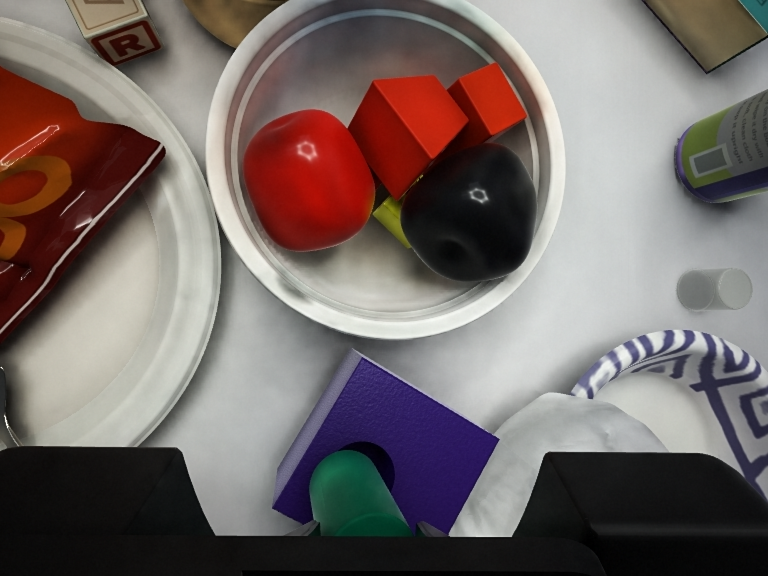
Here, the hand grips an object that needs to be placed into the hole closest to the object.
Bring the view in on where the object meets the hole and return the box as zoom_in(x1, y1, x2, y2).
zoom_in(250, 370, 450, 570)
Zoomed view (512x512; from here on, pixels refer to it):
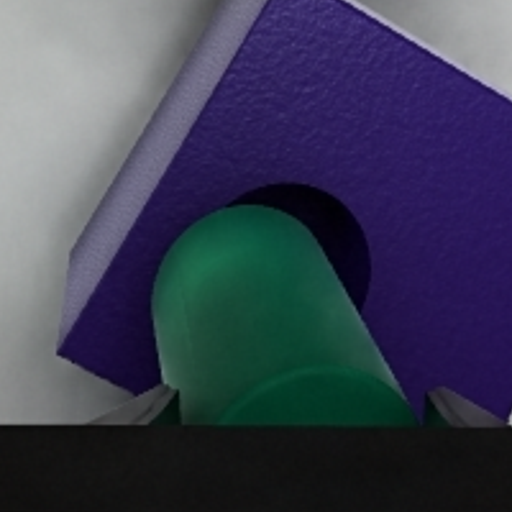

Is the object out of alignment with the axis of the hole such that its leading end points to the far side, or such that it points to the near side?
near side

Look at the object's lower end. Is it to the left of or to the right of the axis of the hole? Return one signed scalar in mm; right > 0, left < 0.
-7.0

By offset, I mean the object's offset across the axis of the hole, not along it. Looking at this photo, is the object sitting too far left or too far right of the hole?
It's sitting too far left.

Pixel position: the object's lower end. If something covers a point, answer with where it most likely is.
[241, 293]

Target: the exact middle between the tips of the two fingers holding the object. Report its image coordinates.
[294, 418]

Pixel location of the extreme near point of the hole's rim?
[256, 187]

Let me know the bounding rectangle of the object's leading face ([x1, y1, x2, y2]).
[151, 203, 328, 384]

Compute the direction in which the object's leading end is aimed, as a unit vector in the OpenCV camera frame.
[-0.22, 0.01, 0.98]

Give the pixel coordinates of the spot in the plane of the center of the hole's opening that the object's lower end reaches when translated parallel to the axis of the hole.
[240, 290]

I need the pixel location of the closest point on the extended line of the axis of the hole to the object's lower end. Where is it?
[283, 278]

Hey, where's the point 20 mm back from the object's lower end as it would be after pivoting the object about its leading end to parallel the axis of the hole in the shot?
[254, 345]

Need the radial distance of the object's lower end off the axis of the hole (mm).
7.0

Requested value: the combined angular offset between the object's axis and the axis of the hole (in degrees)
3
